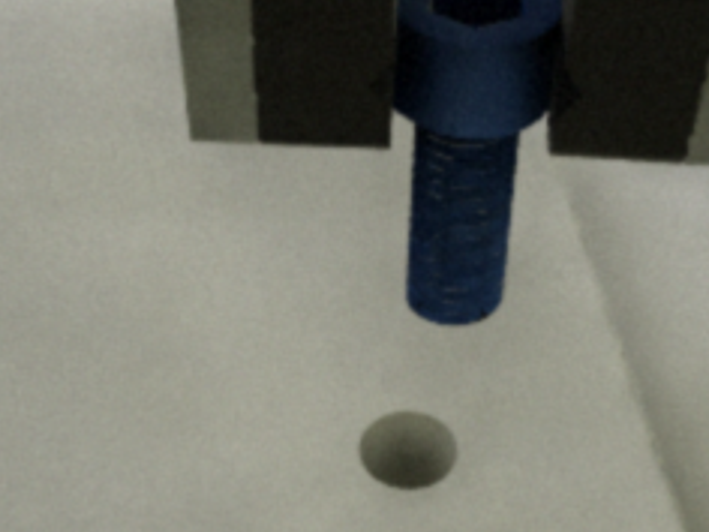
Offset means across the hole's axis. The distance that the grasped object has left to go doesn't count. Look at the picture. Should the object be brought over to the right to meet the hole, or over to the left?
left

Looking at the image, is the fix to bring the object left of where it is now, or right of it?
The fix is to bring it left.

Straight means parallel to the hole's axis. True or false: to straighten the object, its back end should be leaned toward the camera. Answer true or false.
true
